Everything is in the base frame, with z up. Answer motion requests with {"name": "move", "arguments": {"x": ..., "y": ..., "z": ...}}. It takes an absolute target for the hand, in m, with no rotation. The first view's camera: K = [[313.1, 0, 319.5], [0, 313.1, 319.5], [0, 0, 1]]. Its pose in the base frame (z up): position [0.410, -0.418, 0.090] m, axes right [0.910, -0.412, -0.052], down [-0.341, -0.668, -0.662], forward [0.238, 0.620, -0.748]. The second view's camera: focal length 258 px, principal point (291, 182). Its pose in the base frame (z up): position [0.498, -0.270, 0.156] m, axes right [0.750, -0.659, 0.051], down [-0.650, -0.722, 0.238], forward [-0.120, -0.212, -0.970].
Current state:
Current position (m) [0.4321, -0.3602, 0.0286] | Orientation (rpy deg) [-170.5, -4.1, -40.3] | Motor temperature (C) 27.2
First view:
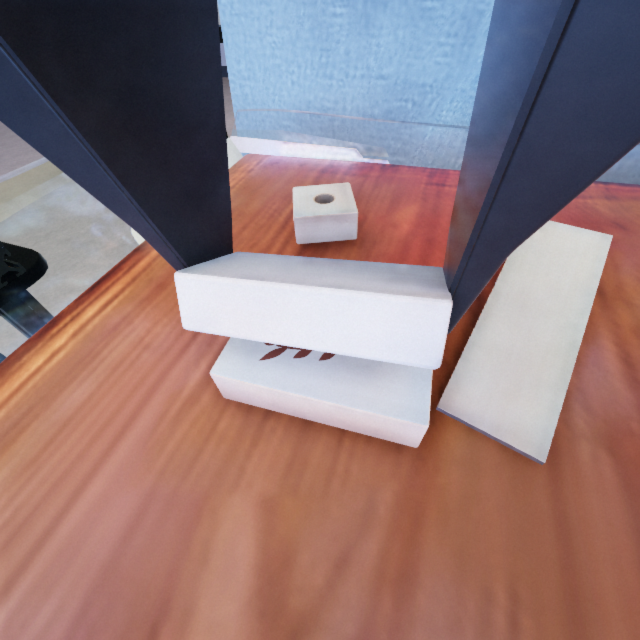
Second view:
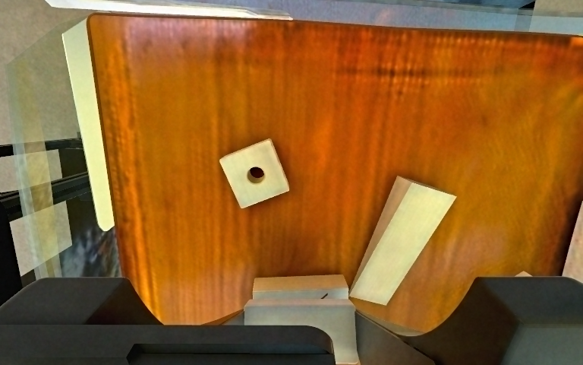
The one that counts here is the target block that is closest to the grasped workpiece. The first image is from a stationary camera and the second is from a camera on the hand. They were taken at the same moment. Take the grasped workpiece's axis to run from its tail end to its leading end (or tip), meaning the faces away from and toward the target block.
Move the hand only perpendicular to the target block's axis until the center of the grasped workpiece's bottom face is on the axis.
{"name": "move", "arguments": {"x": 0.4337, "y": -0.3615, "z": 0.0286}}

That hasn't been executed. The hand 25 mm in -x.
{"name": "move", "arguments": {"x": 0.4071, "y": -0.3602, "z": 0.0286}}
